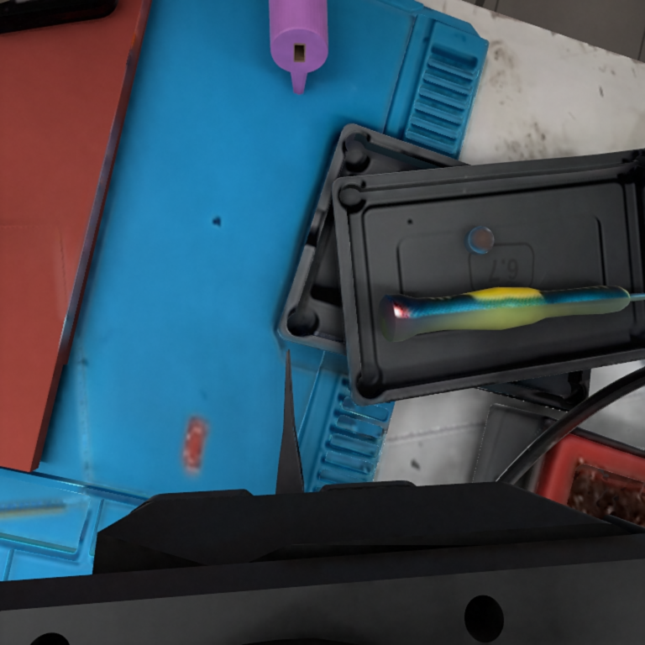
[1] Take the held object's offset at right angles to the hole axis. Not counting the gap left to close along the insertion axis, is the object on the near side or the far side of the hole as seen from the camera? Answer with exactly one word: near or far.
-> near
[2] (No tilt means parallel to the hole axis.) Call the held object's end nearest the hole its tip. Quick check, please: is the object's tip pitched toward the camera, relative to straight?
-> Yes
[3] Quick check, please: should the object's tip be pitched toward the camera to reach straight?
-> No
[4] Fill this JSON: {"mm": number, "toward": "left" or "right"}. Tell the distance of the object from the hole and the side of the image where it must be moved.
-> {"mm": 6.8, "toward": "right"}
